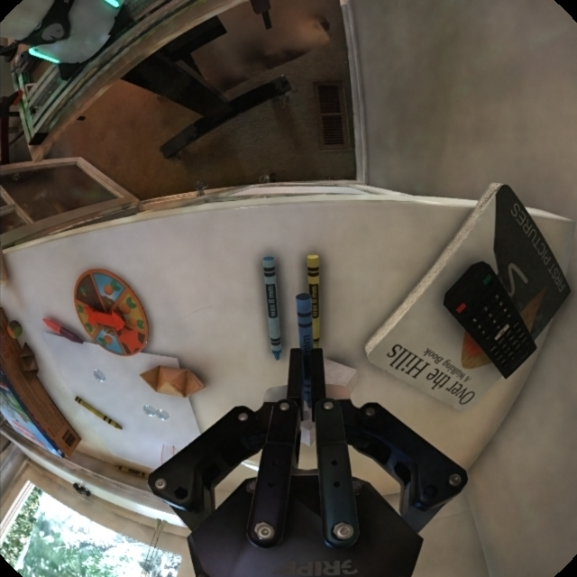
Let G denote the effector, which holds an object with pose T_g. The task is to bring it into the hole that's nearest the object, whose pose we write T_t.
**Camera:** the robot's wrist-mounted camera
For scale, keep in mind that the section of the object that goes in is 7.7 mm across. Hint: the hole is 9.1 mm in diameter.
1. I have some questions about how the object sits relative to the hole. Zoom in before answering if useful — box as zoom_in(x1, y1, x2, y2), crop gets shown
zoom_in(260, 350, 360, 450)
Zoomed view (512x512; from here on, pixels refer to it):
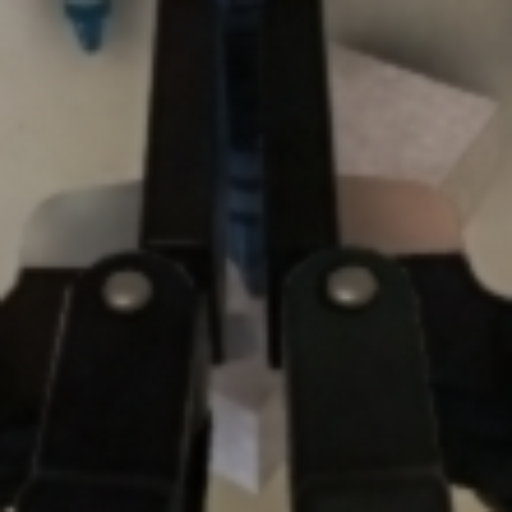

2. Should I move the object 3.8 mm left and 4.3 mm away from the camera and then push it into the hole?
No. That move goes the wrong way. Shift the object 3.8 mm left and 4.3 mm toward the camera. Then slide it straight in.

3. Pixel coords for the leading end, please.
[257, 294]

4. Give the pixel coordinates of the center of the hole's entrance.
[230, 336]

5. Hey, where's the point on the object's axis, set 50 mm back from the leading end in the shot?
[241, 10]

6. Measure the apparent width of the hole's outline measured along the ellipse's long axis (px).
67 px

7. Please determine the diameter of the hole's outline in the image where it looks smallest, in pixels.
50 px

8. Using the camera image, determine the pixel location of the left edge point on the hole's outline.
[197, 337]

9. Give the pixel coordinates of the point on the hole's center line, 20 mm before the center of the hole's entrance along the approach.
[227, 239]

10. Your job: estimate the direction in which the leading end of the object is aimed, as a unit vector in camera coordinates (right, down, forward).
[0.08, 0.91, 0.41]

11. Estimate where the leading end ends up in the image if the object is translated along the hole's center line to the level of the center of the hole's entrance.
[257, 312]

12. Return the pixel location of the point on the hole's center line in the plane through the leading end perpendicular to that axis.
[230, 319]
